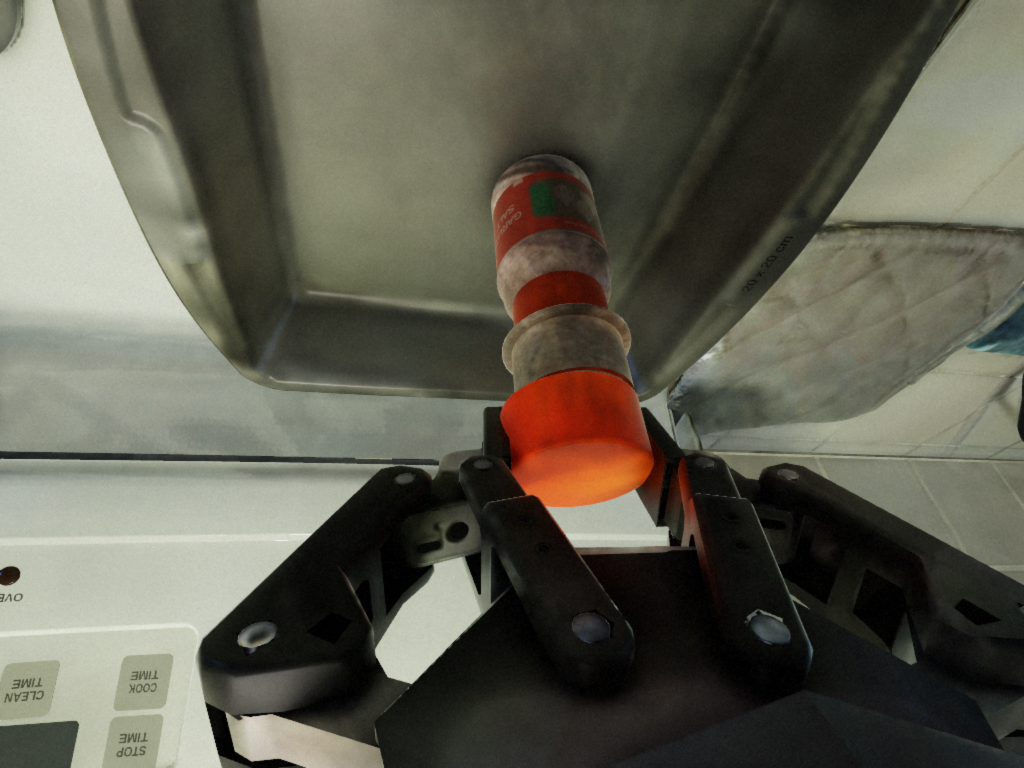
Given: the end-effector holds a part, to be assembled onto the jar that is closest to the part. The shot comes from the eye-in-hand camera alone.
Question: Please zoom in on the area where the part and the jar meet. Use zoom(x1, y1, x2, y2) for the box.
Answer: zoom(470, 300, 690, 520)
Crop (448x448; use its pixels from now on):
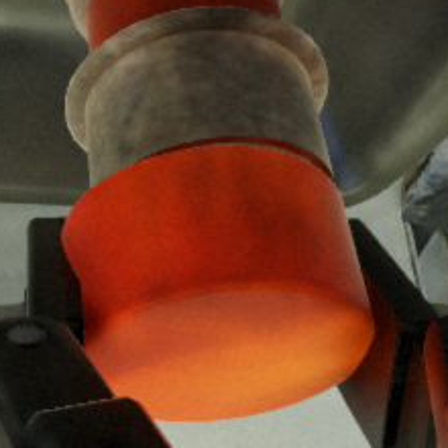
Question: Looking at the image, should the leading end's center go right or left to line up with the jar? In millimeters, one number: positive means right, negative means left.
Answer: 2.6
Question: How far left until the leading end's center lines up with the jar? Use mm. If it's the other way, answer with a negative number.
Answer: -2.6
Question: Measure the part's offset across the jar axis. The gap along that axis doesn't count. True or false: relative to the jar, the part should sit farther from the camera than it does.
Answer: True
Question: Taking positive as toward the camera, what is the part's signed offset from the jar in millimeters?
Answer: +2.4 mm
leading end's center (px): [201, 230]
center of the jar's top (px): [214, 211]
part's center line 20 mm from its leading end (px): [219, 347]
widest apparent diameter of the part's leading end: 284 px
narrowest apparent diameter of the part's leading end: 151 px
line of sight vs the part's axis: 58°
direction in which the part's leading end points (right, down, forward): [-0.07, -0.80, 0.59]
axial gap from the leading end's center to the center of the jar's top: 4.6 mm
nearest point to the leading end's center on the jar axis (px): [219, 235]
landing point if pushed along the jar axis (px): [197, 205]
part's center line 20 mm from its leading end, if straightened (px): [221, 347]
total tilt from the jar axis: 1°
